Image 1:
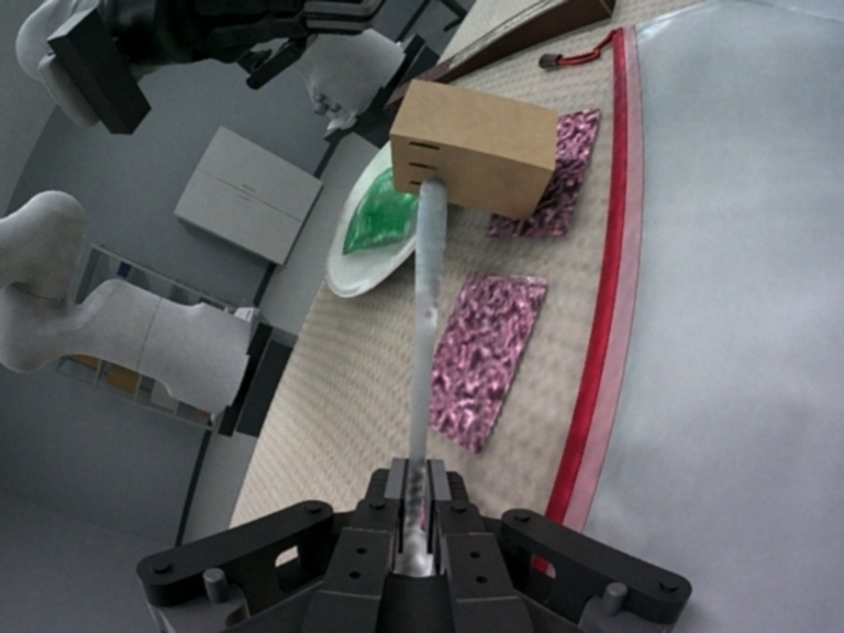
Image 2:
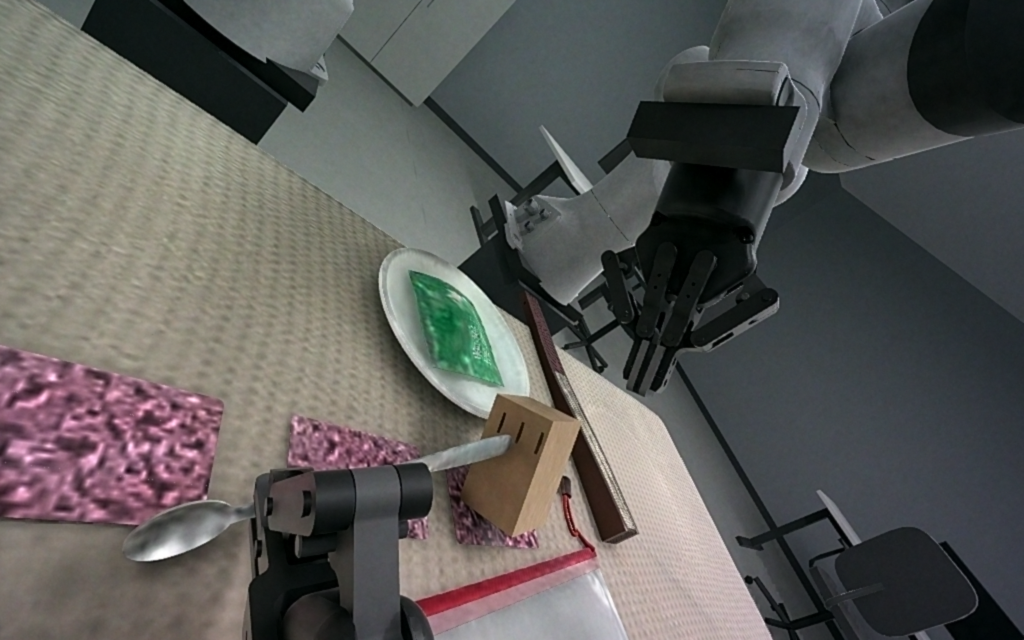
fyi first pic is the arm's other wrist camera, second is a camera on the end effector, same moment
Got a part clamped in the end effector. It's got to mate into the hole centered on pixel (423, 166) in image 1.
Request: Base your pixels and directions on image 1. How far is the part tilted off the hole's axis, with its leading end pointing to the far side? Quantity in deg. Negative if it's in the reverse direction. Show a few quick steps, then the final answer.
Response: If it were straight, the part would be seen about 53° from end-on
It's seen about 56° from end-on
Its rear end leans 56 - 53 = 3° to the far side, so its leading end points to the near side
=> -3

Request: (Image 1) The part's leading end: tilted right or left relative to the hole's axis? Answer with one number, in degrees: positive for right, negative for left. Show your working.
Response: Leading end at (434, 175)
50 mm back along its center line: (428, 274)
If it were straight, that would be at (407, 269)
The difference has a component of 21.8 px right
At about 2.38 px/mm, that's 21.8 / 2.38 = 9.2 mm
Its rear end leans asin(9.2 / 50) = 11° that way, so its leading end points left
=> -11

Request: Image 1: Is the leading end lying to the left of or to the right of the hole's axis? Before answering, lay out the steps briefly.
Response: Leading end at (434, 175), hole at (423, 166)
Gap along the axis ≈ 4.2 mm
Pushed straight in, it lands at (436, 169)
Its miss has a component of 13.7 px right
Scale that way ≈ 2.1 px/mm
Offset = 13.7 / 2.1 = 6.5 mm
=> Right

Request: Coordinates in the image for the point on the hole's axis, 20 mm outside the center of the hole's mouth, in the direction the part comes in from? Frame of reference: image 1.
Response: (412, 198)

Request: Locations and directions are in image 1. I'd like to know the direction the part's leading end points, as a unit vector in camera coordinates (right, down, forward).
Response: [0.06, -0.97, 0.23]

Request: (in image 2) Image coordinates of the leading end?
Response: (512, 442)

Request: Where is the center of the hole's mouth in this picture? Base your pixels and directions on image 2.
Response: (520, 432)

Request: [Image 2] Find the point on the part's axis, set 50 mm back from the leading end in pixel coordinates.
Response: (452, 457)

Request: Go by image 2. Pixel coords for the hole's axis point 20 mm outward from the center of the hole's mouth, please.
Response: (502, 433)

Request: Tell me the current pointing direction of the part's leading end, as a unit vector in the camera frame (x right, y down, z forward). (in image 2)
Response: [0.64, 0.05, 0.77]

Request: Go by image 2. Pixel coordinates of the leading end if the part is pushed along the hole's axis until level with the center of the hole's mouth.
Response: (515, 442)

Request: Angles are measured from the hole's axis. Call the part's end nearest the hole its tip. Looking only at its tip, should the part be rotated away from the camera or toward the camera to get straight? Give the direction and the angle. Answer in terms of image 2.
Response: Away from the camera, 8°

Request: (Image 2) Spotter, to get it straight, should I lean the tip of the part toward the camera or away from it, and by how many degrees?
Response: Away from the camera, 8°
